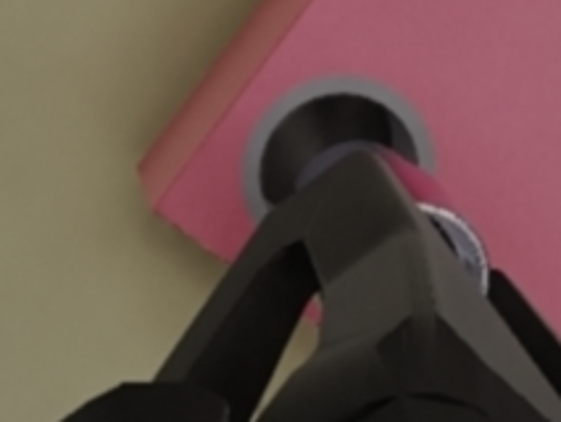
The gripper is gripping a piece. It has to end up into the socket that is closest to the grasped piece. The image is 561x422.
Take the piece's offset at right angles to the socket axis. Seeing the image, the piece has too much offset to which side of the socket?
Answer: The right
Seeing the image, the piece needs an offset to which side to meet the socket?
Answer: The left
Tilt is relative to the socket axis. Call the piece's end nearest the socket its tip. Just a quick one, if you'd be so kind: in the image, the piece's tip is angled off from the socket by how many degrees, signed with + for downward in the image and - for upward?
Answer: -5°
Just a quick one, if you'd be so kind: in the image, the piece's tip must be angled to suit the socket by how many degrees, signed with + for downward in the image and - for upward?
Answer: +5°
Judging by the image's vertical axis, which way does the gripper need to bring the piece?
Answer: Up
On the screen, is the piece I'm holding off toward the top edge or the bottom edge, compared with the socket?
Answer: bottom
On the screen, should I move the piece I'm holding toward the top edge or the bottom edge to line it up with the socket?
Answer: top
